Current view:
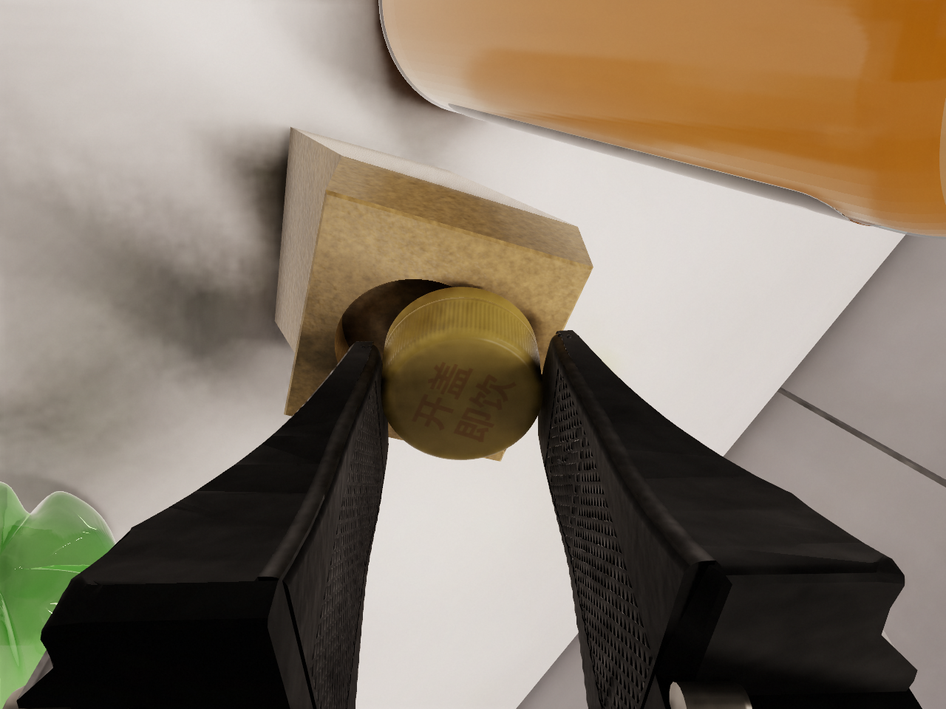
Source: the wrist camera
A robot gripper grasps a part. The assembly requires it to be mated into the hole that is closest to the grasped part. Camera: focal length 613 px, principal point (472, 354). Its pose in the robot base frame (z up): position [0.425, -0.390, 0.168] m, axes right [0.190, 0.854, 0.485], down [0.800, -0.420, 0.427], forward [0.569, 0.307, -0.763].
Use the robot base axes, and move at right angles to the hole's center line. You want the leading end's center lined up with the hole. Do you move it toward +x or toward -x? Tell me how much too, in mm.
0 mm

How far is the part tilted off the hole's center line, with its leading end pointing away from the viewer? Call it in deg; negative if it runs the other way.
+2

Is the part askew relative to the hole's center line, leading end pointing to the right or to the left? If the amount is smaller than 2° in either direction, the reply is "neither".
neither

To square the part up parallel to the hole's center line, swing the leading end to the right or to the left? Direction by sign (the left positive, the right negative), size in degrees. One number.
-1

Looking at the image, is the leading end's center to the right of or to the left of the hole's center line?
Right

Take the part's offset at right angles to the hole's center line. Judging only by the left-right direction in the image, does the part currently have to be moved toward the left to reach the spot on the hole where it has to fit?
Yes

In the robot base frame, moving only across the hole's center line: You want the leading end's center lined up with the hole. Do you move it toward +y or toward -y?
-y

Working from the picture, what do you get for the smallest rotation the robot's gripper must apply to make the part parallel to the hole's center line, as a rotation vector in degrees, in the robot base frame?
[1, 2, 1]

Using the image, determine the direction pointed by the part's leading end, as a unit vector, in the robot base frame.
[0.03, 0.46, -0.89]

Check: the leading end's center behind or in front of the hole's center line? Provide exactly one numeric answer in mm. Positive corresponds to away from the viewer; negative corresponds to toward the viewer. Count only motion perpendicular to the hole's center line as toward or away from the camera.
-3

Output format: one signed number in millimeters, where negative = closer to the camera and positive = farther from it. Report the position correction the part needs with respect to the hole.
3

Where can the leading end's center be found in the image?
(460, 354)

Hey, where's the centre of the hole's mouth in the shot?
(417, 351)

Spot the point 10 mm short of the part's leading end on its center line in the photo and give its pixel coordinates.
(461, 382)

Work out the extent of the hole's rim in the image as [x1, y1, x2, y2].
[334, 279, 498, 413]

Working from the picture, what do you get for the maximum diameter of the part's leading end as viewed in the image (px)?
152 px

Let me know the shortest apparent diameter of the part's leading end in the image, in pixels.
127 px

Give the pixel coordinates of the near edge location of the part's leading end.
(465, 286)

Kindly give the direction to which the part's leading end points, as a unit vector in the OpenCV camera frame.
[-0.03, -0.55, 0.84]

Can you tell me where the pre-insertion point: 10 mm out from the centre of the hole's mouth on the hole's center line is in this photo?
(414, 380)

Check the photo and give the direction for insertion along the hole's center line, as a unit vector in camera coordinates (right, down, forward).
[-0.02, -0.58, 0.82]

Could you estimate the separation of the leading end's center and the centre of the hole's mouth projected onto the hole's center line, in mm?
4 mm

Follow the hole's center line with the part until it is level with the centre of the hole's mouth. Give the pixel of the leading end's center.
(460, 343)

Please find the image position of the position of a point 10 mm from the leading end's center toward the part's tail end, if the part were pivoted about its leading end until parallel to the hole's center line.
(461, 384)
